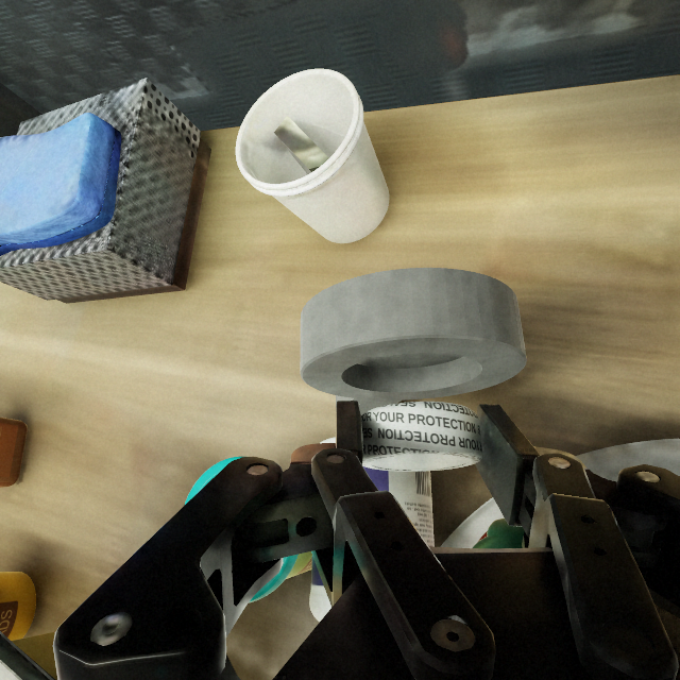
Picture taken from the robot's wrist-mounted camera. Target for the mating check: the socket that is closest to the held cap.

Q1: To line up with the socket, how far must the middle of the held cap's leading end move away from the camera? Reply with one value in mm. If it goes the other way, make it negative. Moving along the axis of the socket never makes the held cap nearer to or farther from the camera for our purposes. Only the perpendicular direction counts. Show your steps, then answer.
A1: Leading end at (416, 416), socket at (410, 375)
Gap along the axis ≈ 12.4 mm
Pushed straight in, it lands at (413, 380)
Its miss has a component of 4.9 px further from the camera
Scale that way ≈ 0.8 px/mm
Offset = 4.9 / 0.8 = 6.1 mm
Answer: -6.1

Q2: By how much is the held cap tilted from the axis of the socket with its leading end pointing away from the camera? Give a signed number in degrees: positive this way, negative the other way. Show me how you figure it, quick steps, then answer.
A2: If it were straight, the held cap would be seen about 79° from end-on
It's seen about 76° from end-on
Its rear end leans 79 - 76 = 3° nearer to the camera, so its leading end points further from the camera
Answer: 3

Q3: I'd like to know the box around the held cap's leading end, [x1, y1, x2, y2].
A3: [357, 399, 476, 429]

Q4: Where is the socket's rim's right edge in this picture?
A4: (481, 370)

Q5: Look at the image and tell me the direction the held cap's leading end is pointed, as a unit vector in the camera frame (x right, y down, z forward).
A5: [-0.01, -0.92, 0.39]

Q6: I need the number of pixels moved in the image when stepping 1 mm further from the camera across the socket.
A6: 0.8

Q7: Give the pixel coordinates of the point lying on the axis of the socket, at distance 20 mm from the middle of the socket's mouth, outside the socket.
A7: (415, 436)
